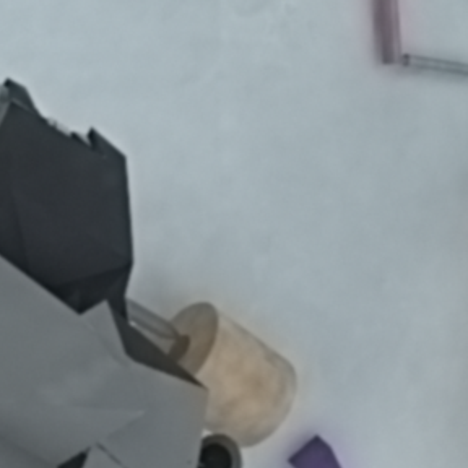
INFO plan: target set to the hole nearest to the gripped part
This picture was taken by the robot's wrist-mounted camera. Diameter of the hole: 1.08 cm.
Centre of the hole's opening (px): [178, 348]
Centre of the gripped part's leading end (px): [179, 338]
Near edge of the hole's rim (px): [185, 353]
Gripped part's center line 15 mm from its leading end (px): [146, 319]
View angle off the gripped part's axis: 53°
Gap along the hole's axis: 3.3 mm
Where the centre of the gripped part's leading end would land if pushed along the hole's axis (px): [186, 342]
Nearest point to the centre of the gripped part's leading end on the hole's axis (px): [171, 344]

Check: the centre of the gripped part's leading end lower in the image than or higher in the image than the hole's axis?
Higher

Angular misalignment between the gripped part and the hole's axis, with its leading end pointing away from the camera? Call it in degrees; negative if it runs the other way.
7

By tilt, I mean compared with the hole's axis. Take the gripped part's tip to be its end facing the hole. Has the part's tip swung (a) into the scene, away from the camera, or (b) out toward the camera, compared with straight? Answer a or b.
a

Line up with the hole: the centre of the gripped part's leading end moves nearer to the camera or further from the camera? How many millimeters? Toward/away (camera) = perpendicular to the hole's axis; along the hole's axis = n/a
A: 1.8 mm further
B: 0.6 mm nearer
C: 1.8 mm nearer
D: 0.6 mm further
A

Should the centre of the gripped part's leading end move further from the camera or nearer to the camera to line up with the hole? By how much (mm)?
1.8 mm further
